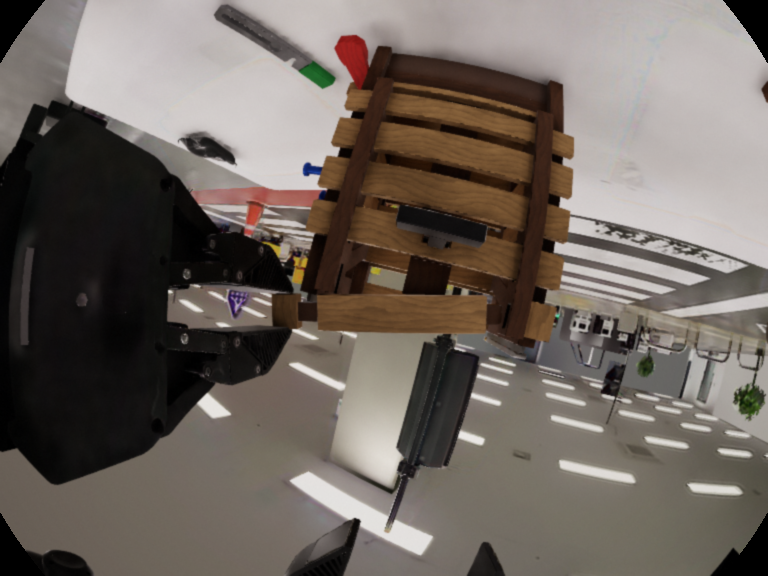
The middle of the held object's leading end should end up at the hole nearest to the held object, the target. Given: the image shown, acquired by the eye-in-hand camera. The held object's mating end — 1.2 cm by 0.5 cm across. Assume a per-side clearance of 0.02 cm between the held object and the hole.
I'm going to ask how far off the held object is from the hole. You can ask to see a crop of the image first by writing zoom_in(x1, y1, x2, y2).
zoom_in(440, 250, 540, 350)
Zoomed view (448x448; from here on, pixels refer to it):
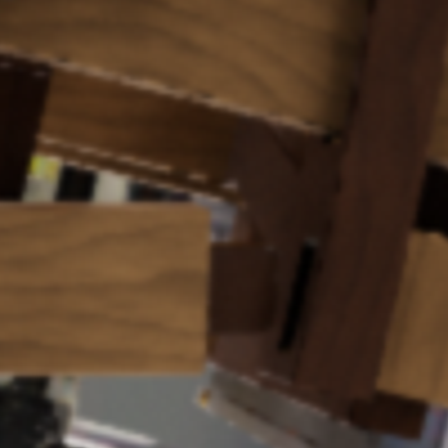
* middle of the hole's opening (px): [297, 295]
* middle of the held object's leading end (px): [274, 287]
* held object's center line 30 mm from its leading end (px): [56, 287]
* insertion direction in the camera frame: [0.96, 0.24, -0.13]
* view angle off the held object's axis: 74°
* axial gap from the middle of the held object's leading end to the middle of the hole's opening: 3.6 mm
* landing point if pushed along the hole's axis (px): [298, 293]
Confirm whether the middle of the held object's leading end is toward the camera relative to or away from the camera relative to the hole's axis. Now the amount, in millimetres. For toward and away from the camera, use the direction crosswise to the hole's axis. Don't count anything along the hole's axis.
Unclear from this view: probably between 4.0 mm toward and 6.0 mm away. I'd look again from closer, or from another side.
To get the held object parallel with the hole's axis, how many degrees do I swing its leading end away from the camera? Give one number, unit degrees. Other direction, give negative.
-1
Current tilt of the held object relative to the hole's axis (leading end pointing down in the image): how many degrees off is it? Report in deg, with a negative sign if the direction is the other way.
-13
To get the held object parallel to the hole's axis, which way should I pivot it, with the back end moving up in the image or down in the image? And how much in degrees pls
up, 13°
